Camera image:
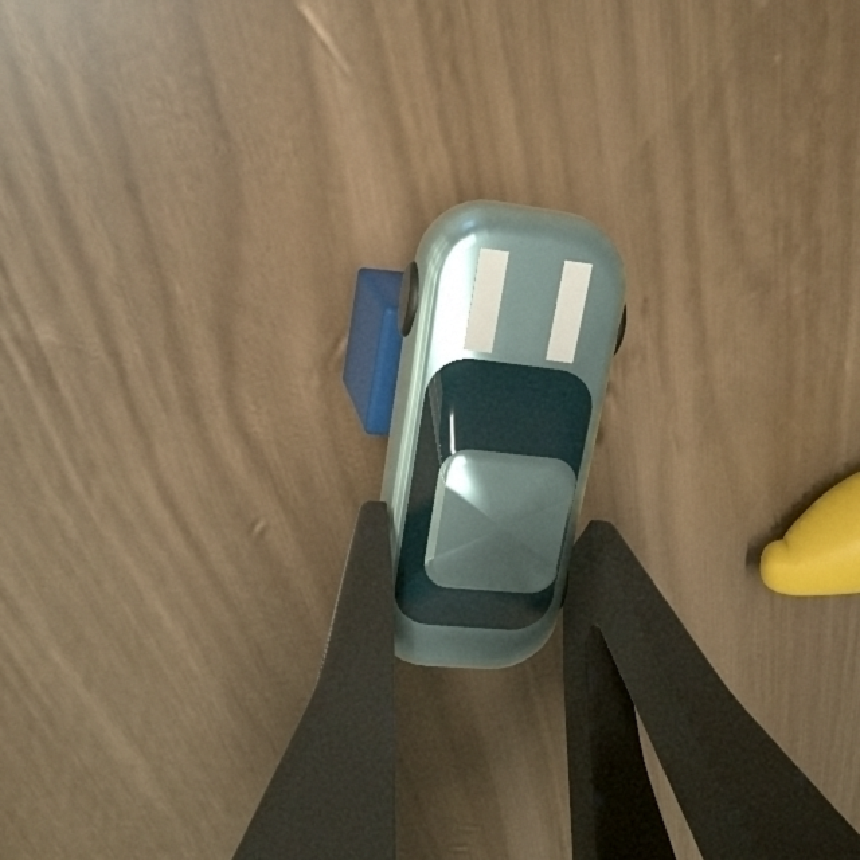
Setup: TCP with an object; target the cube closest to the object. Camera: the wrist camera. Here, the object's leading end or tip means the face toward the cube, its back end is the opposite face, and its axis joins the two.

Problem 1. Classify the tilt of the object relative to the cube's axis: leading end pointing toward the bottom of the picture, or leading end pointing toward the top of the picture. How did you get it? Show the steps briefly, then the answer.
Leading end at (479, 436)
20 mm back along its center line: (509, 478)
If it were straight, that would be at (525, 502)
The difference has a component of 24.6 px toward the top of the picture
At about 6.06 px/mm, that's 24.6 / 6.06 = 4.1 mm
Its back end leans asin(4.1 / 20) = 12° that way, so its leading end points toward the bottom of the picture
Answer: down
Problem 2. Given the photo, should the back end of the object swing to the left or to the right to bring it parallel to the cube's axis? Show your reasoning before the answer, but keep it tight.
Leading end at (479, 436)
20 mm back along its center line: (509, 478)
If it were straight, that would be at (525, 502)
The difference has a component of 15.7 px to the left
At about 6.79 px/mm, that's 15.7 / 6.79 = 2.3 mm
Its back end leans asin(2.3 / 20) = 7° that way, so its leading end points to the right
Answer: right
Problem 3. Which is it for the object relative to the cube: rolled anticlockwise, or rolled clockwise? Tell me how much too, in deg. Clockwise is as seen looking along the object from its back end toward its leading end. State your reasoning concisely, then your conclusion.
Across its leading end, its midline runs from (380, 426) to (574, 446)
Matched to the cube, that would run from (380, 427) to (574, 444)
So it's rolled about 1° clockwise
Answer: clockwise, 1 deg
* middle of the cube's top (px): (441, 378)
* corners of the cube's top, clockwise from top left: (383, 306), (520, 317), (491, 442), (363, 438)
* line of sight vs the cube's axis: 29 deg
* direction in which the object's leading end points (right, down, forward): [-0.15, -0.28, 0.95]
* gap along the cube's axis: 22.7 mm
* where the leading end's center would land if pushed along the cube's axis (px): (440, 379)
